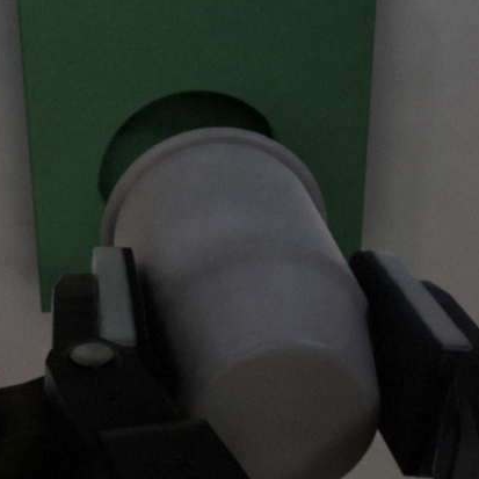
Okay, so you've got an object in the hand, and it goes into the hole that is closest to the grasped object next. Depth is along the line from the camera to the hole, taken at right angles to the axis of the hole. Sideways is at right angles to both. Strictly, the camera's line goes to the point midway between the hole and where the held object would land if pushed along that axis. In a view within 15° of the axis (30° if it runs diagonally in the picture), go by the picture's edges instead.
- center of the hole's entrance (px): [193, 184]
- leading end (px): [212, 231]
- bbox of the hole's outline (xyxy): [98, 90, 289, 271]
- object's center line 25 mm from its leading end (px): [230, 283]
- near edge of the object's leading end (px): [172, 134]
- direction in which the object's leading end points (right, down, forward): [0.01, -0.39, 0.92]
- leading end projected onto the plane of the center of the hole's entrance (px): [182, 159]
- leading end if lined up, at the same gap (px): [224, 260]
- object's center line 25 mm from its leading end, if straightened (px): [232, 282]

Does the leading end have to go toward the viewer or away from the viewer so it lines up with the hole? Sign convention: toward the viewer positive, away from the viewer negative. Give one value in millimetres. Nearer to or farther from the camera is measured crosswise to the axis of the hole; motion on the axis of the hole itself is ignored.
-7

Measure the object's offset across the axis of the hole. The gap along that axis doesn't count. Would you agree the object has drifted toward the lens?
Yes

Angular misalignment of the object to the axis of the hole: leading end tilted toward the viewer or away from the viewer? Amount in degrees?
toward, 0.3°

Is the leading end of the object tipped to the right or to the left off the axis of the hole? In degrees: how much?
right, 1.0°

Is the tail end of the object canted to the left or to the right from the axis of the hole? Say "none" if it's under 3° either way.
none

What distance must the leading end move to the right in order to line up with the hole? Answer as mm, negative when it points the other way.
0
